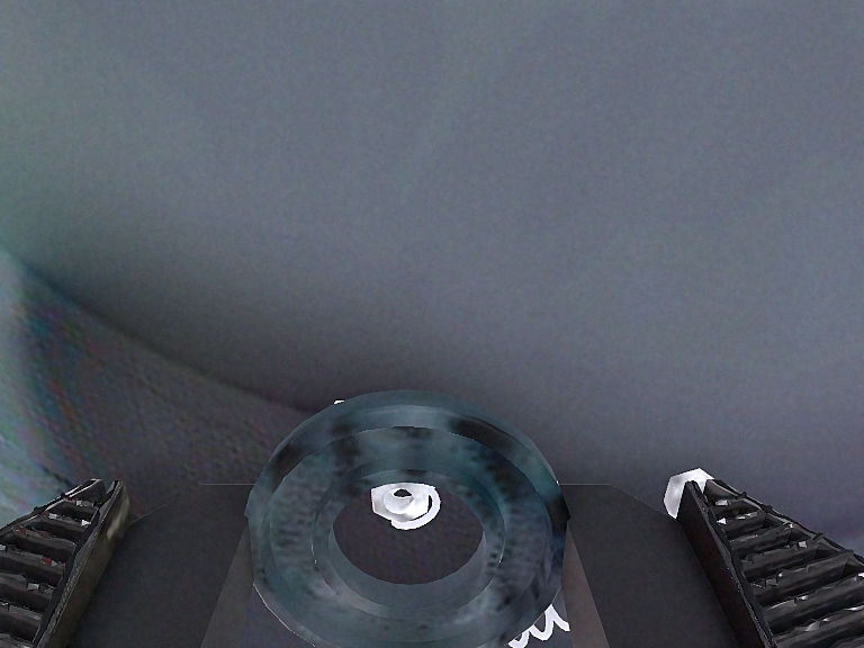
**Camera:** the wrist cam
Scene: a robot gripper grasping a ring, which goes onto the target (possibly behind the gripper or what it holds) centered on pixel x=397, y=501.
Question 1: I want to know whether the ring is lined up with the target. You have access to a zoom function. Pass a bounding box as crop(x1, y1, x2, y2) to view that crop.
crop(200, 198, 650, 648)
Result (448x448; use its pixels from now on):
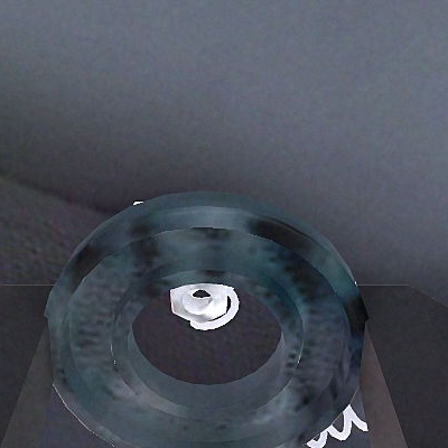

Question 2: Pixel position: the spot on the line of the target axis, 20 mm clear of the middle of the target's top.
[180, 392]

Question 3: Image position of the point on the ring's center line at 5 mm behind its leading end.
[206, 348]

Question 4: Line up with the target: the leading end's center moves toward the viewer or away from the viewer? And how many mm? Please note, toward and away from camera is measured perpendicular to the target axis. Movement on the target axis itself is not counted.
2 mm away

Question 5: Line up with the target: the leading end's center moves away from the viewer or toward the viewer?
away

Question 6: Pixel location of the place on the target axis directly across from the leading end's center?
[190, 335]

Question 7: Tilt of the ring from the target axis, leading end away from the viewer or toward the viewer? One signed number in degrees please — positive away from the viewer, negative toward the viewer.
1

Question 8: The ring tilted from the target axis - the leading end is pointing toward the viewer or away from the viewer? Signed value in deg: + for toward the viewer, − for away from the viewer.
-1

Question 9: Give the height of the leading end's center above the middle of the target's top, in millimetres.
8

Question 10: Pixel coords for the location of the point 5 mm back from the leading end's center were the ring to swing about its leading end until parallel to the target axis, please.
[203, 348]

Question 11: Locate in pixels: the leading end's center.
[207, 326]

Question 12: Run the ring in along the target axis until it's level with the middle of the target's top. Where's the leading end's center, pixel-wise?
[212, 293]

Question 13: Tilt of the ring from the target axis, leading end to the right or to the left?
left

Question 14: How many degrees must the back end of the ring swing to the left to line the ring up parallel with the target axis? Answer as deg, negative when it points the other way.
4

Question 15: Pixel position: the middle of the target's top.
[196, 302]
